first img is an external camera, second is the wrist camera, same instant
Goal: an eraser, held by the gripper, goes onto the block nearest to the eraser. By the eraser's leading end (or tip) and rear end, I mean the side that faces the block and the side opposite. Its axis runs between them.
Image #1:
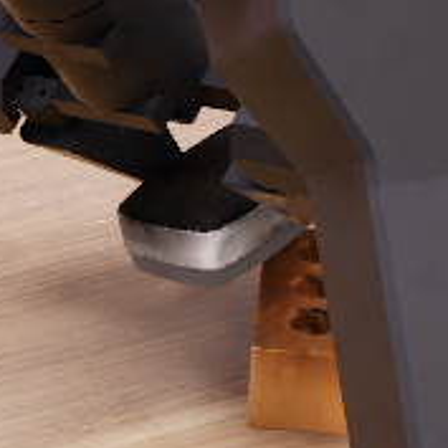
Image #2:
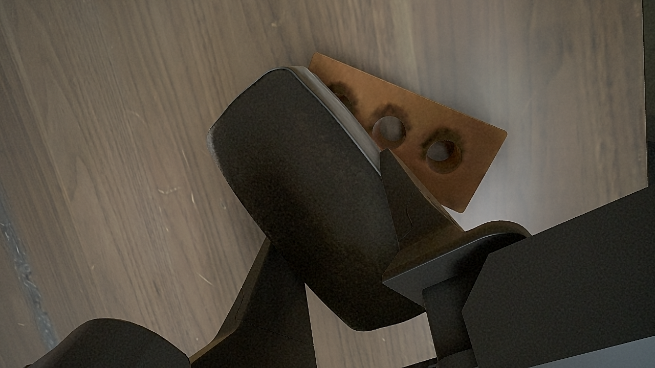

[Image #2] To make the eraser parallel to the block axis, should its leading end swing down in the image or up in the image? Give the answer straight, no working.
Down
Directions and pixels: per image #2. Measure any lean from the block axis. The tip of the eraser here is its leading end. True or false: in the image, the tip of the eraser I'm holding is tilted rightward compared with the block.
True
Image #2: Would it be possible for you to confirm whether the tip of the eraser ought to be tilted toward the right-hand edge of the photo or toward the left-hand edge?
It ought to be tilted toward the left-hand edge.
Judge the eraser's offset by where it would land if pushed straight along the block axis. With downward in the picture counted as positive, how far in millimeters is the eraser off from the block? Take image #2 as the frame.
+24.4 mm
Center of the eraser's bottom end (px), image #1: (246, 224)
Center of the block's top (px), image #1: (312, 286)
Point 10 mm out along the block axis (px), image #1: (314, 266)
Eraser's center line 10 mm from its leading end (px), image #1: (243, 202)
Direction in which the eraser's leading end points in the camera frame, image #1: [0.11, 0.87, 0.48]
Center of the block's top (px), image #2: (388, 133)
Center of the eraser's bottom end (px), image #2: (342, 189)
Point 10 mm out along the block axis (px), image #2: (387, 135)
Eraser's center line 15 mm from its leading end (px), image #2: (332, 202)
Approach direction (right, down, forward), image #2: [0.24, -0.23, 0.94]
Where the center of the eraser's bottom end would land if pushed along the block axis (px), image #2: (351, 179)
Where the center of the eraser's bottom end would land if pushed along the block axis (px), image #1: (243, 271)
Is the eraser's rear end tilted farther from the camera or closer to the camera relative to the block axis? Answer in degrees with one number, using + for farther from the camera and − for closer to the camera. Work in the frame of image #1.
2
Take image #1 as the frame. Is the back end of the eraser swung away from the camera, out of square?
Yes
